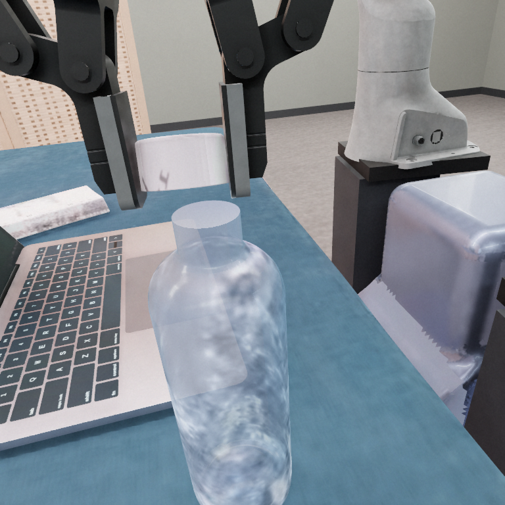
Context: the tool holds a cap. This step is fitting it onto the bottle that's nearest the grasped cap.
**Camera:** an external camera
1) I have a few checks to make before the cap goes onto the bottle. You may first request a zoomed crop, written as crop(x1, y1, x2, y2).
crop(110, 80, 290, 260)
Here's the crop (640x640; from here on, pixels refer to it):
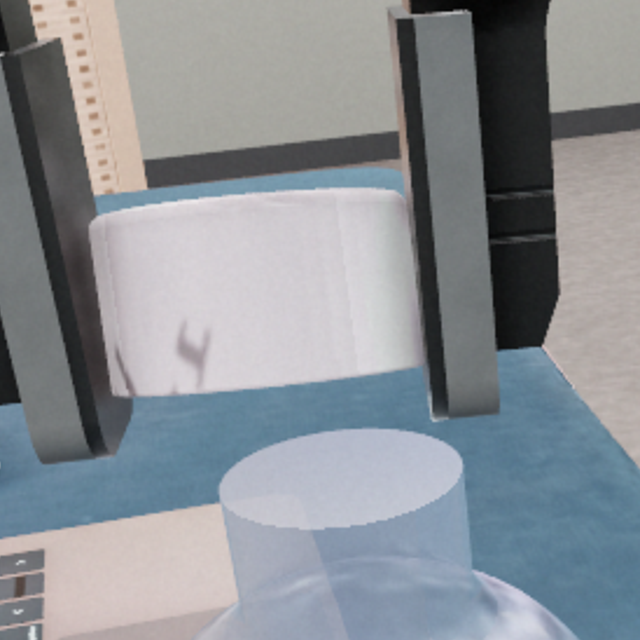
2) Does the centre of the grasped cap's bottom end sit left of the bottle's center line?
Yes
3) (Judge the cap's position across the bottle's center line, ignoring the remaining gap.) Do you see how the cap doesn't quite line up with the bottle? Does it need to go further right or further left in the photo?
It needs to go further right.
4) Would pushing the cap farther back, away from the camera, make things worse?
Yes
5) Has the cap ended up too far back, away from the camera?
Yes
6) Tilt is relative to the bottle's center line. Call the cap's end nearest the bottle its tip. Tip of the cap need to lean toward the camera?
No
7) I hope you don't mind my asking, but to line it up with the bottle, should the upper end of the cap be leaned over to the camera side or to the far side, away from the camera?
Camera side
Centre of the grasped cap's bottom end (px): (271, 379)
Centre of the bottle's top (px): (341, 475)
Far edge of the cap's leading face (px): (272, 372)
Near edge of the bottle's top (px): (351, 527)
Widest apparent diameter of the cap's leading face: 314 px
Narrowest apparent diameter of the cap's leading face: 15 px
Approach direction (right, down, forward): [0.06, 0.87, 0.49]
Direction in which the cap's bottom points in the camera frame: [0.09, 0.97, 0.21]
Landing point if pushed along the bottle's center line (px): (286, 476)
